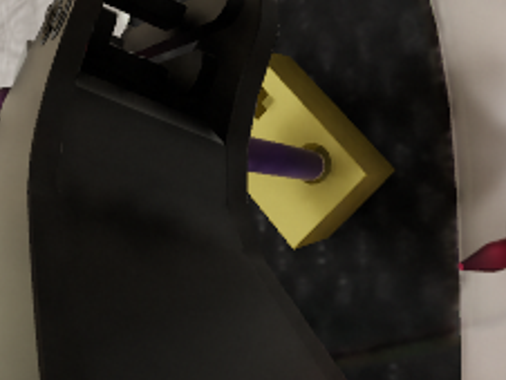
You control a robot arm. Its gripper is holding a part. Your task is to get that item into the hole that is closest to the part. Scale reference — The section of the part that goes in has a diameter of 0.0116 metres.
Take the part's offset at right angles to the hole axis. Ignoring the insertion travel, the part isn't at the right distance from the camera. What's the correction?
Move it farther from the camera.
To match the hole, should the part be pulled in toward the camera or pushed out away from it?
Pushed out
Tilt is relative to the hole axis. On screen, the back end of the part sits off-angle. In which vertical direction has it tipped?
Up
